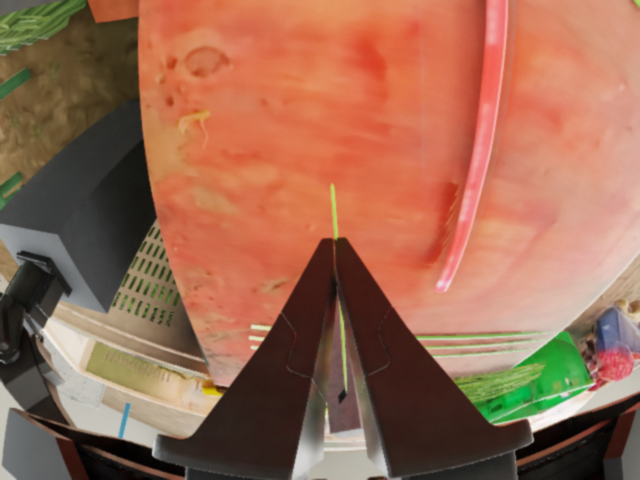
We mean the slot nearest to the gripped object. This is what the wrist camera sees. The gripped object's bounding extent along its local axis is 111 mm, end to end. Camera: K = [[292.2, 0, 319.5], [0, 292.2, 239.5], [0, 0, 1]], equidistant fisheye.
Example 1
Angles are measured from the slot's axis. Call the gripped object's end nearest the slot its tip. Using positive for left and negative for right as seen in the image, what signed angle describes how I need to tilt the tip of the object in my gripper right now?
-15°

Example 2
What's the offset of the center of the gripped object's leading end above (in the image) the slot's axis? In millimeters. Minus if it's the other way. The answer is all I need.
0.5

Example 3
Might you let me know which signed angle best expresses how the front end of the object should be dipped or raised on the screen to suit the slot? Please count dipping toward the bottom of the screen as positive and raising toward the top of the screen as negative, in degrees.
-16°
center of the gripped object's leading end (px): [346, 393]
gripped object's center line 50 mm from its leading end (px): [342, 329]
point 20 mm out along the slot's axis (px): [330, 386]
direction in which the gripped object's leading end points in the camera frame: [0.09, 0.88, 0.46]
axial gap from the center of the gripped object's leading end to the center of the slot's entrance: 2.7 mm
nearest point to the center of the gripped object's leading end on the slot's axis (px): [340, 394]
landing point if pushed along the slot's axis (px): [347, 394]
